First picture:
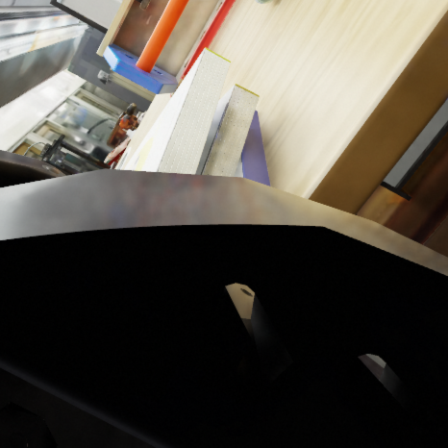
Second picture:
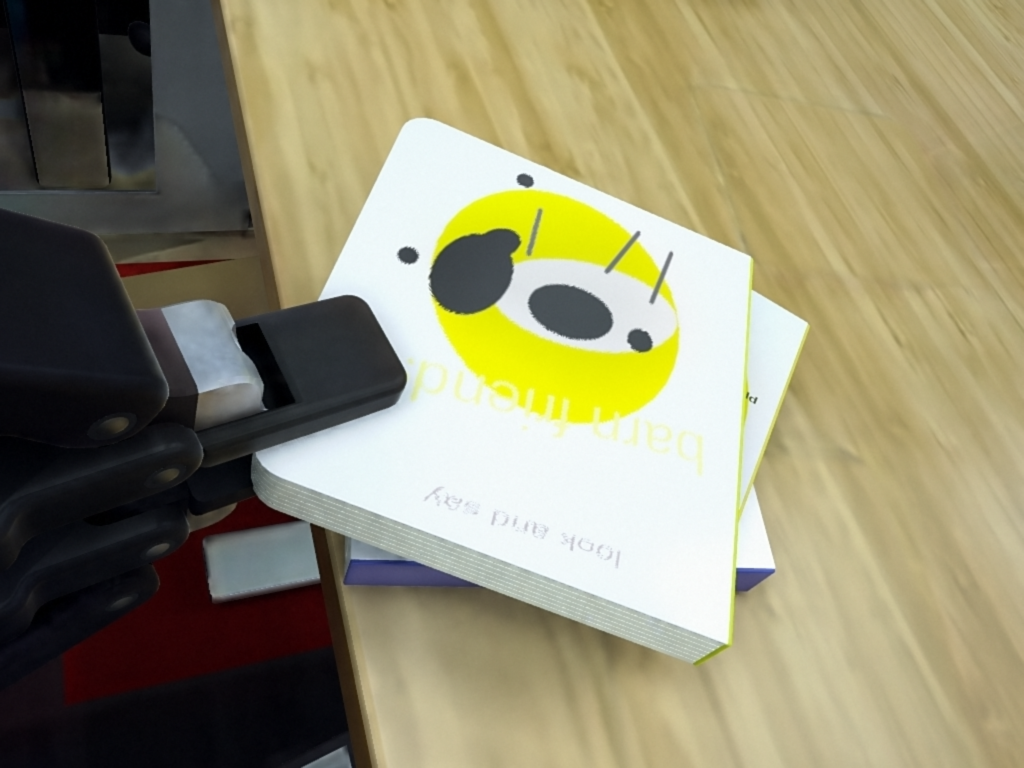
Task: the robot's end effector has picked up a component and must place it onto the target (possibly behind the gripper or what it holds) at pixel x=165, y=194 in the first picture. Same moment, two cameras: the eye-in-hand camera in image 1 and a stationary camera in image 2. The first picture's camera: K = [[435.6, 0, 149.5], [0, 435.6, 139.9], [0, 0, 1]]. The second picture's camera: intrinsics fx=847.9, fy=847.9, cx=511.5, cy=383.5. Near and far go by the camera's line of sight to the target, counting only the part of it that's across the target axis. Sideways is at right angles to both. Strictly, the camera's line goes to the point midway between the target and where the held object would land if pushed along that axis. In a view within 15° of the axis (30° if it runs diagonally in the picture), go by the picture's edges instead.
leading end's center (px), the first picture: (158, 193)
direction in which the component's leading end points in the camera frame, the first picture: [0.87, 0.48, 0.10]
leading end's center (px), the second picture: (527, 378)
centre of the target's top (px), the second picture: (601, 354)
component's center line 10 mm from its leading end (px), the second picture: (543, 352)
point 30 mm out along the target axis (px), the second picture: (654, 274)
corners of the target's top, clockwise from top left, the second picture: (529, 153), (813, 323), (701, 632), (321, 395)
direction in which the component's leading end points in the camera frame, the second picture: [-0.31, 0.53, 0.79]
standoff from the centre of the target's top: 8.3 mm
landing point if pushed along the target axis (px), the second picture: (516, 398)
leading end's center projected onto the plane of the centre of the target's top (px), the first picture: (174, 202)

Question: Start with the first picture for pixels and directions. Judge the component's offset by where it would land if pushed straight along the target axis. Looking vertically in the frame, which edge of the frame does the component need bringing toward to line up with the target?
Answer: The top edge

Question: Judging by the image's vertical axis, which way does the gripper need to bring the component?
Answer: Up

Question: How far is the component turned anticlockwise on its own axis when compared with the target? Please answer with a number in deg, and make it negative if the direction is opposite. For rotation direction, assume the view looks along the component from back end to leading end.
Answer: 14.6

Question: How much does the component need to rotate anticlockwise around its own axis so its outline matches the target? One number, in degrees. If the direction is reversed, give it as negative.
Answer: -14.6

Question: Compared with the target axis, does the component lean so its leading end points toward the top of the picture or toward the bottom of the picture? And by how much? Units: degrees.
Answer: down, 0.8 deg

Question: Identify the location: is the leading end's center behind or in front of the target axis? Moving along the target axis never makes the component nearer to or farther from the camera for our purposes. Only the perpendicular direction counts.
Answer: in front

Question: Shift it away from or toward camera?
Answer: Away

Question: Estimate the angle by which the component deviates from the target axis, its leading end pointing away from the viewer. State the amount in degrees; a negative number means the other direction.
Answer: -1.0

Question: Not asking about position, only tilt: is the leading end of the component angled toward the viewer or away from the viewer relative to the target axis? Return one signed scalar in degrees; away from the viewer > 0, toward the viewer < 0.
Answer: -1.0
